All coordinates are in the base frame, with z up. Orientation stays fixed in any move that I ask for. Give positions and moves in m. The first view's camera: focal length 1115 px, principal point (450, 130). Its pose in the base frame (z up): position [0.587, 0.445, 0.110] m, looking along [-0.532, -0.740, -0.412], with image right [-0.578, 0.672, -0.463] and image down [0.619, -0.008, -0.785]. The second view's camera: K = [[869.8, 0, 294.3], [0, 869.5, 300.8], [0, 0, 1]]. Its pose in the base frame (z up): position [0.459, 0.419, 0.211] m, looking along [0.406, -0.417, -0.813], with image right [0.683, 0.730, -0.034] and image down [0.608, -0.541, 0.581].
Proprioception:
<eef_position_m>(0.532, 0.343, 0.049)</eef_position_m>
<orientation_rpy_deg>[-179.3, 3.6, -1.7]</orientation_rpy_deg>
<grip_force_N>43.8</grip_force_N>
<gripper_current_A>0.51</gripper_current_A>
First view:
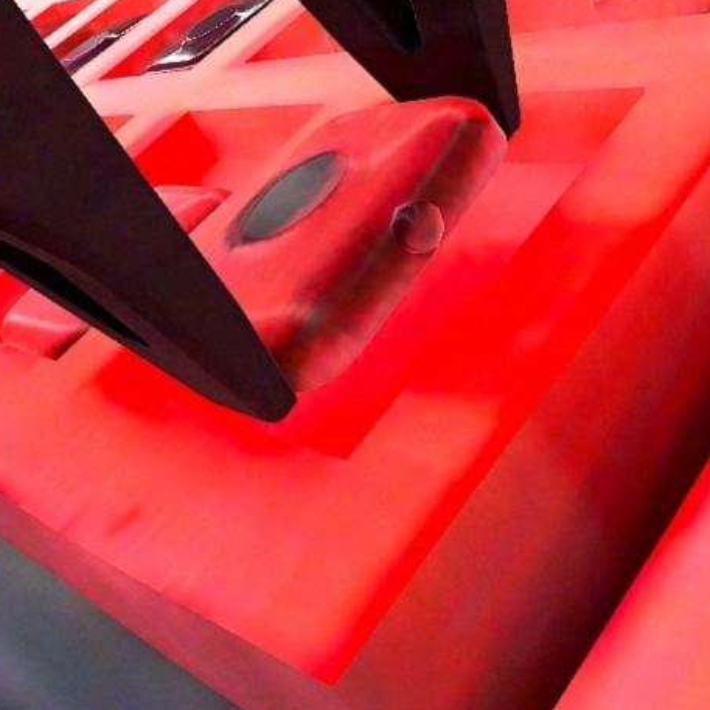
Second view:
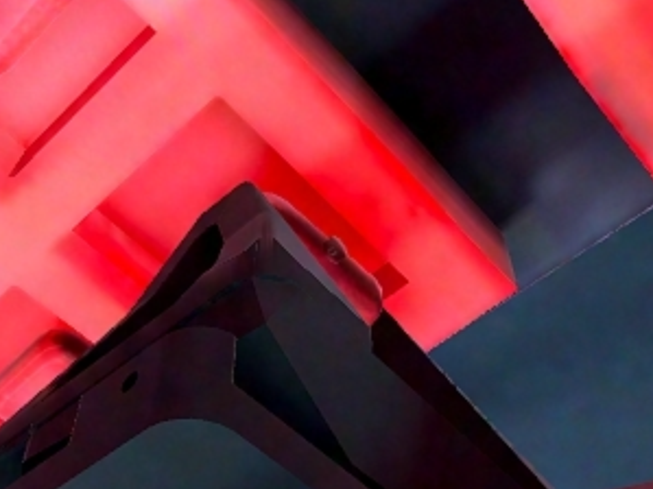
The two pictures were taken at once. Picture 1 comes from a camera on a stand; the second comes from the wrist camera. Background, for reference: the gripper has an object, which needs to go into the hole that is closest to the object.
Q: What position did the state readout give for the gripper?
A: (0.532, 0.343, 0.049)

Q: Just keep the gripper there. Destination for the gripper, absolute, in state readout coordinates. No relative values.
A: (0.532, 0.343, 0.049)

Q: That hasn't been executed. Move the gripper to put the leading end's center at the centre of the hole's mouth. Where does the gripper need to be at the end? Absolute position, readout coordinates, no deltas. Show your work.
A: Now at (0.532, 0.343, 0.049)
Move by (-0.008, -0.003, -0.004)
x: 0.532 - 0.008 = 0.524
y: 0.343 - 0.003 = 0.340
z: 0.049 - 0.004 = 0.045
Answer: (0.524, 0.340, 0.045)
